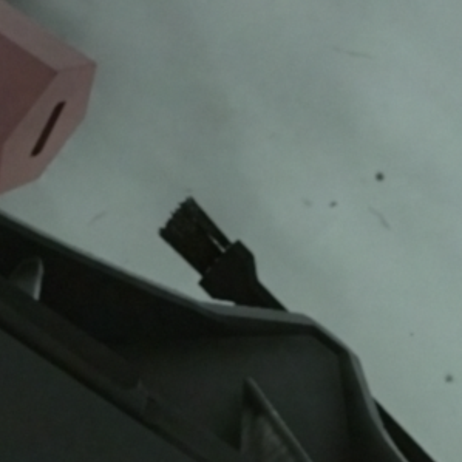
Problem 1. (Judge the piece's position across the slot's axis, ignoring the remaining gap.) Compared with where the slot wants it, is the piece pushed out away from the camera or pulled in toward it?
Pushed out
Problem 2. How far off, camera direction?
4.4 mm too far from the camera.
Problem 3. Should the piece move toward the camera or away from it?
toward
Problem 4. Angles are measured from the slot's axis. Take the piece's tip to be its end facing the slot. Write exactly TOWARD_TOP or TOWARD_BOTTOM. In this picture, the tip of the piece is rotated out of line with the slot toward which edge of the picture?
TOWARD_TOP
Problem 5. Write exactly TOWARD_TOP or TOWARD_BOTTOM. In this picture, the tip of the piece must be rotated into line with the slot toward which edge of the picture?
TOWARD_BOTTOM
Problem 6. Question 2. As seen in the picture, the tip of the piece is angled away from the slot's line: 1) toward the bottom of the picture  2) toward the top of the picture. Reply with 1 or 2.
2
